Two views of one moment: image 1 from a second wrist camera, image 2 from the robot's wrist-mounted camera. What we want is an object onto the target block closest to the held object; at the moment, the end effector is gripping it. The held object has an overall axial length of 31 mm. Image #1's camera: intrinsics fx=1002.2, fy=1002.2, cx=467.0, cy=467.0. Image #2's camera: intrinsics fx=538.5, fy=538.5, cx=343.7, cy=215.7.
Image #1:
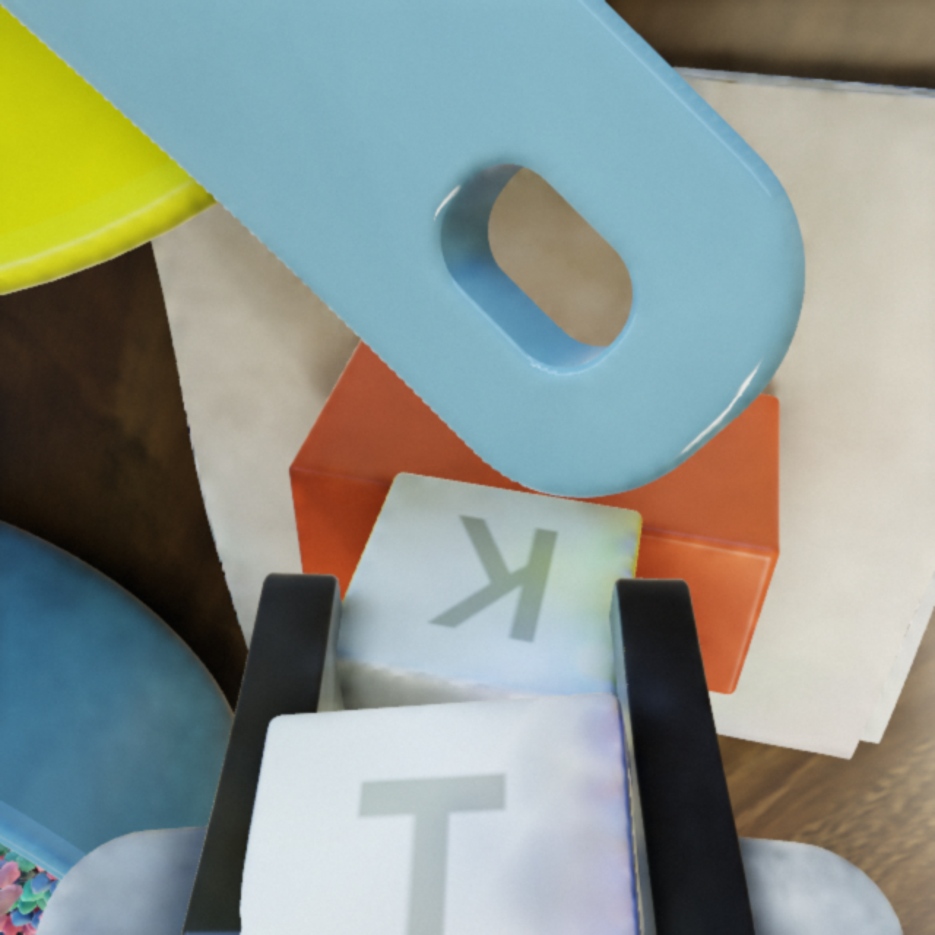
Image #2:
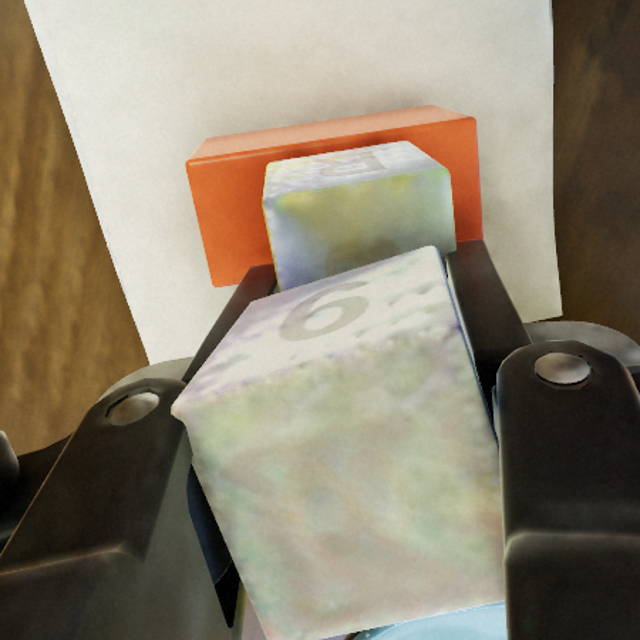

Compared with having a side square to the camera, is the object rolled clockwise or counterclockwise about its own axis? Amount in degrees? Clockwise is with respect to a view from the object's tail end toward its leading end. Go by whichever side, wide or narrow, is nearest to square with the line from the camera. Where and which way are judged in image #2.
23.2° counterclockwise

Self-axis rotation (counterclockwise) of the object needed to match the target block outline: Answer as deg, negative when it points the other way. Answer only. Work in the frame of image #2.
-10.6

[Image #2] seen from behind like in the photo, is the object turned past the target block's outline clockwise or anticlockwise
anticlockwise

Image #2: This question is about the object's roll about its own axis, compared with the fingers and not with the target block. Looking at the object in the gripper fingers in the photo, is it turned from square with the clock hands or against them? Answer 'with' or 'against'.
against

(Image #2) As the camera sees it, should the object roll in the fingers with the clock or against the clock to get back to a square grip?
with the clock

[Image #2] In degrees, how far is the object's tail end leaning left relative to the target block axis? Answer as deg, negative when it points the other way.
9.7

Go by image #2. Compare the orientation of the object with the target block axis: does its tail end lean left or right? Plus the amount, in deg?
9.7° left

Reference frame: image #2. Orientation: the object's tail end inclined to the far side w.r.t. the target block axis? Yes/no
no

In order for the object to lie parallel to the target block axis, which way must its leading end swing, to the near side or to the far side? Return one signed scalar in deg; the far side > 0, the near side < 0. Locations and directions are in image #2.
-8.7

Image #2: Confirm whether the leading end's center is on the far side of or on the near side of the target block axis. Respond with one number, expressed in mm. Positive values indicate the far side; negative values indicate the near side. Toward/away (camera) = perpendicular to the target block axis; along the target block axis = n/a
10.5

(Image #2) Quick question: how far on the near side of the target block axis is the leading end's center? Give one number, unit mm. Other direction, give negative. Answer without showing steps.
-10.5

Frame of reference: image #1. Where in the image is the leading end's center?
(471, 777)

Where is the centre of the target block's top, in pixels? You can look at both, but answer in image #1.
(462, 766)

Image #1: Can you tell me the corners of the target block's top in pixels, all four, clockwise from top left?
(316, 653), (617, 712), (589, 865), (339, 809)

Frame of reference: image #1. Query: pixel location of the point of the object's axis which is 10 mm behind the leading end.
(467, 888)

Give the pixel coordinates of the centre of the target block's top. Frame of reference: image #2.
(369, 271)

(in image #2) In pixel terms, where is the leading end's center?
(370, 360)

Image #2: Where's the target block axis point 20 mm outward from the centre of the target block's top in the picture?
(396, 332)

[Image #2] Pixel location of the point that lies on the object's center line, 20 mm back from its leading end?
(363, 439)

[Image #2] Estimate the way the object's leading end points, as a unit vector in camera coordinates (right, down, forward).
[0.09, -0.20, 0.98]

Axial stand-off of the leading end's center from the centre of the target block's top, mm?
7.6 mm

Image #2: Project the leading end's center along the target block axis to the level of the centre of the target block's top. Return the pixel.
(363, 336)

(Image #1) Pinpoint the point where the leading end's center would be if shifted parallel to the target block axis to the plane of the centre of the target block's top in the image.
(489, 709)

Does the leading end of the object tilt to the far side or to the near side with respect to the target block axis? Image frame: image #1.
near side

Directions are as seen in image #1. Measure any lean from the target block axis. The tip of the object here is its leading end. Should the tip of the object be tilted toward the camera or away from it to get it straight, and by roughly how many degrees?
Away from the camera, 5.3°
